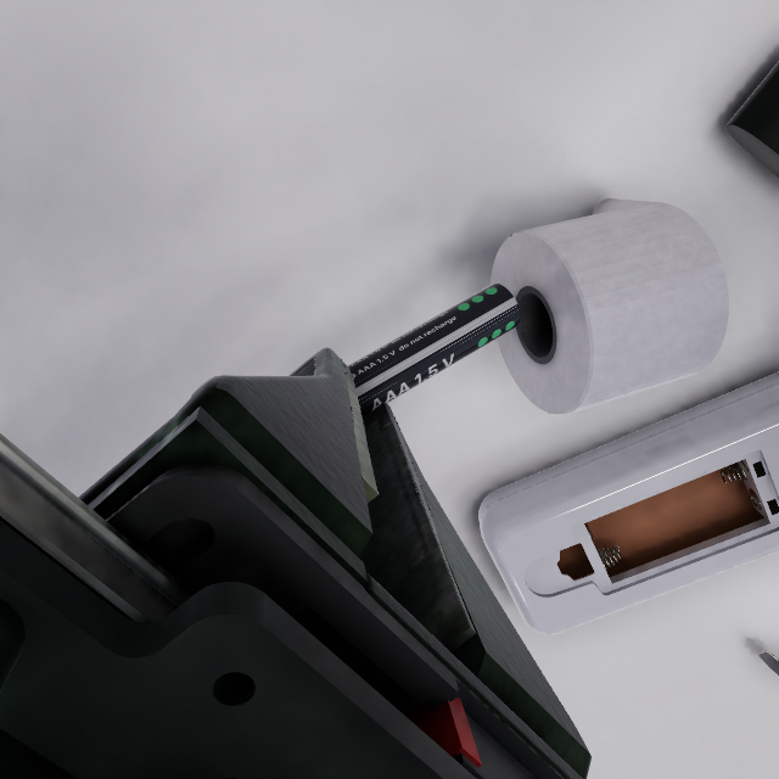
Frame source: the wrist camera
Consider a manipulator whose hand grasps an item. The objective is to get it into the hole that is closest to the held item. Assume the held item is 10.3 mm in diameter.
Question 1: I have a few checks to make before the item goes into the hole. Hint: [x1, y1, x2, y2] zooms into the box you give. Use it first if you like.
[310, 110, 620, 420]
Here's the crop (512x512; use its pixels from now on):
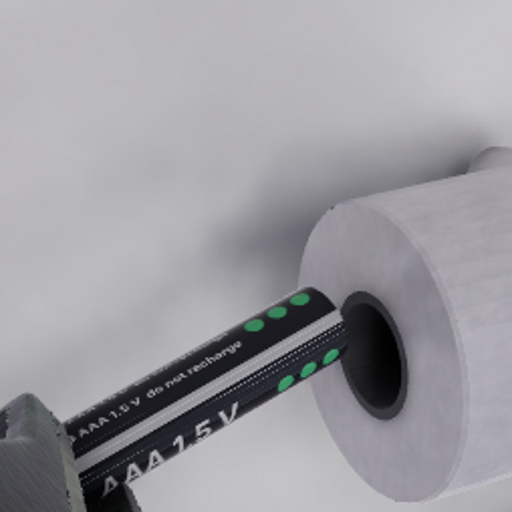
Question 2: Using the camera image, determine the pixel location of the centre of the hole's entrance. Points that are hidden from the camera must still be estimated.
(371, 356)
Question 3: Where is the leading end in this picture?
(325, 320)
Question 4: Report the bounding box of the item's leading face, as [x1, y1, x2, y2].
[300, 283, 352, 356]
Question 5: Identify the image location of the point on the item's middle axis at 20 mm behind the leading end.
(196, 394)
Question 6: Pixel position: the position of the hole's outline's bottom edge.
(384, 409)
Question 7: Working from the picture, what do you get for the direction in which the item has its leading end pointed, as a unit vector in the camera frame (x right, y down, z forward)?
[0.83, -0.49, 0.26]
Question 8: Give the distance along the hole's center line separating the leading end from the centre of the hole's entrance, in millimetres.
5.8
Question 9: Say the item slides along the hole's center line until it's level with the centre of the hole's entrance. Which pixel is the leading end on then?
(365, 310)
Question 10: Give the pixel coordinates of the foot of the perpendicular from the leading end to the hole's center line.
(331, 366)
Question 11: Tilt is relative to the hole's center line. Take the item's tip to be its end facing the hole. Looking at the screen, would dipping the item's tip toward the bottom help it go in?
Yes
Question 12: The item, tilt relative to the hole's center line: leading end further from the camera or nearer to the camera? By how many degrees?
1° further
